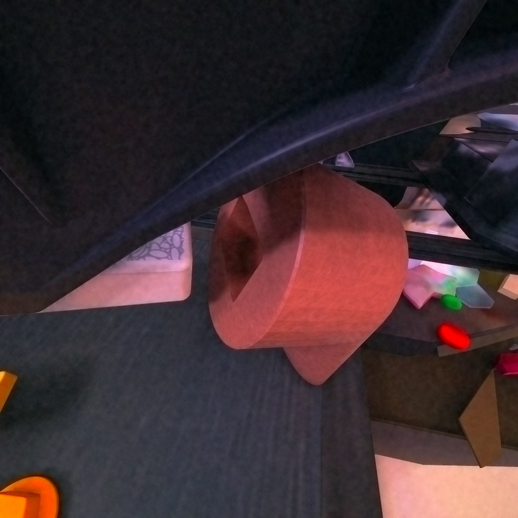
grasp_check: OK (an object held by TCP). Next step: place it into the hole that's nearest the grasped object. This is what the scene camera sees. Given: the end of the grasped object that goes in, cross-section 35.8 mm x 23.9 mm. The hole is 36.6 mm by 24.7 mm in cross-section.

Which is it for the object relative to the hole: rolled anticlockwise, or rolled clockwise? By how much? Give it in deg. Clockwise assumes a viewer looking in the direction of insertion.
12° clockwise
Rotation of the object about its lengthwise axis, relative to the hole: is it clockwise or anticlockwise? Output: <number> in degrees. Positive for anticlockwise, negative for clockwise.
-12
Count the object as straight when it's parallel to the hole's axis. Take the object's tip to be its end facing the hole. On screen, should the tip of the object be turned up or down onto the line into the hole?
down
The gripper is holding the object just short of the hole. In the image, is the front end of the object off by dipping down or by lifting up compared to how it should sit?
up
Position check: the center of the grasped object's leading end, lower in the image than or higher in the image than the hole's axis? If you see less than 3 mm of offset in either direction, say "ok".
ok
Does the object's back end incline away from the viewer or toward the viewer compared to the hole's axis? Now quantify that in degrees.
7° away
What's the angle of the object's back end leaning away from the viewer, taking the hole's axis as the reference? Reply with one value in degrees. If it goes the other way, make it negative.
7
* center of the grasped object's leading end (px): [190, 238]
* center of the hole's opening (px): [237, 244]
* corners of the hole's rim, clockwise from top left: [241, 190], [265, 255], [232, 304], [220, 237]
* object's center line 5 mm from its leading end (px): [174, 238]
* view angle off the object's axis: 88°
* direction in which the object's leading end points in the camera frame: [0.94, -0.03, 0.35]
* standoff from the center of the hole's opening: 17 mm
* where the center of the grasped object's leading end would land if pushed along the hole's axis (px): [235, 247]
